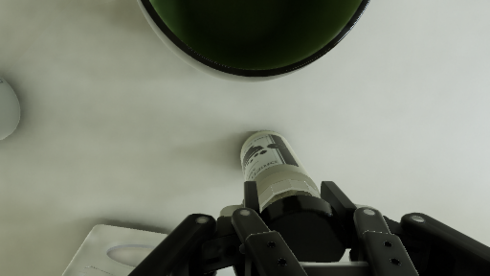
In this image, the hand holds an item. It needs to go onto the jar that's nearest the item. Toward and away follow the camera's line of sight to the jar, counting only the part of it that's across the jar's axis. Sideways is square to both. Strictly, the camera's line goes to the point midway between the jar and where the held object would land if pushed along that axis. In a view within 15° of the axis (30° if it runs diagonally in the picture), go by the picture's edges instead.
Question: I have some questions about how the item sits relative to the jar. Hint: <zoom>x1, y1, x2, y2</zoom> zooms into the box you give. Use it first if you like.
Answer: <zoom>200, 126, 350, 276</zoom>
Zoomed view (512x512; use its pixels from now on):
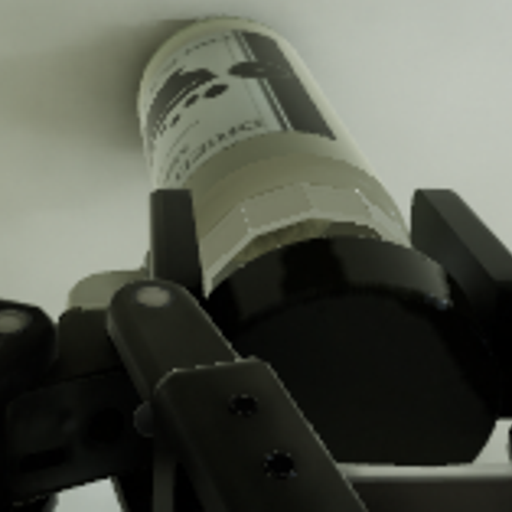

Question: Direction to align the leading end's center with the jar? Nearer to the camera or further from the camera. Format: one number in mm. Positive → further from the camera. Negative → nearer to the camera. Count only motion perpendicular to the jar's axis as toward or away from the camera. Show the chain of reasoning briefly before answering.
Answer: Leading end at (329, 355), jar at (310, 314)
Gap along the axis ≈ 9.9 mm
Pushed straight on, it lands at (313, 315)
Its miss has a component of 1.3 px further from the camera
Scale that way ≈ 5.06 px/mm
Offset = 1.3 / 5.06 = 0.3 mm
=> -0.3

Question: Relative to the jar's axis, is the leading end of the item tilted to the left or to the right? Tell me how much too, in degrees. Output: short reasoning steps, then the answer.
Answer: Leading end at (329, 355)
10 mm back along its center line: (343, 405)
If it were straight, that would be at (348, 401)
The difference has a component of 6.5 px to the left
At about 7.06 px/mm, that's 6.5 / 7.06 = 0.9 mm
Its rear end leans asin(0.9 / 10) = 5° that way, so its leading end points to the right
=> right, 5°

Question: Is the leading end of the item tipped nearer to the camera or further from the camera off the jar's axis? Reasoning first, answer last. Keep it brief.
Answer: If it were straight, the item would be seen about 42° from end-on
It's seen about 44° from end-on
Its rear end leans 44 - 42 = 2° further from the camera, so its leading end points nearer to the camera
=> nearer
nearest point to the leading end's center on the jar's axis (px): (327, 354)
